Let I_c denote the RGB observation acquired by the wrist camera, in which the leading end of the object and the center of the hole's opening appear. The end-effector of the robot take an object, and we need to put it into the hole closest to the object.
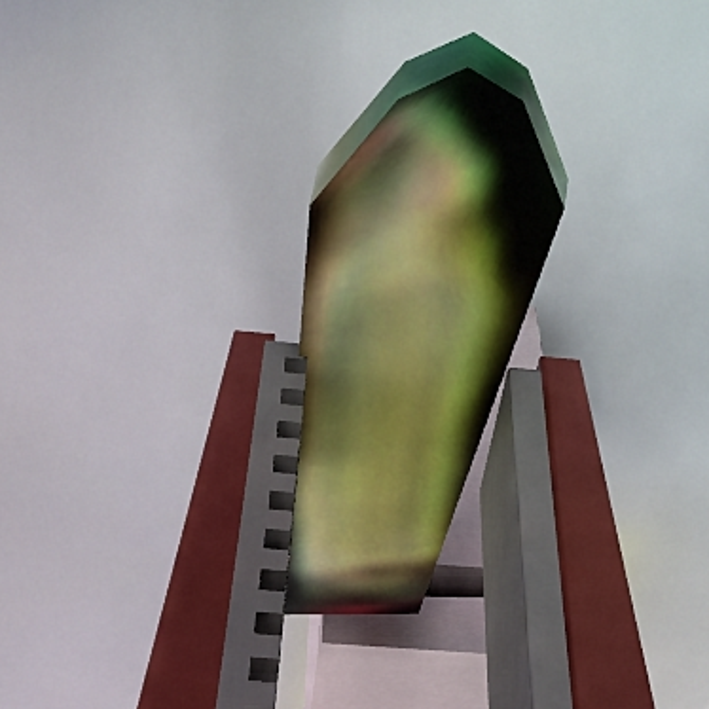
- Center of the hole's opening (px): (454, 583)
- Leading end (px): (352, 602)
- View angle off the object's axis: 23°
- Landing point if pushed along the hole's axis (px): (350, 609)
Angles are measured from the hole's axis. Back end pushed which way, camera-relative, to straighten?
Away from the camera.
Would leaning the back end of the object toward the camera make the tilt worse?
Yes
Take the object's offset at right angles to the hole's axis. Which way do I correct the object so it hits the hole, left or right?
right
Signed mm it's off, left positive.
12.9 mm
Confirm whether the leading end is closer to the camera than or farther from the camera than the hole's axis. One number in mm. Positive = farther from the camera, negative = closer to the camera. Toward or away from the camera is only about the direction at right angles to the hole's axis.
-7.9
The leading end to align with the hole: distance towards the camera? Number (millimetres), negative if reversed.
-7.9
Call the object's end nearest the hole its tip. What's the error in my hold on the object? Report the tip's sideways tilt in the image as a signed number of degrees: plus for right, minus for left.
-2°
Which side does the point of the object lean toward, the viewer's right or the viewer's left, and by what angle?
The viewer's left, 2°
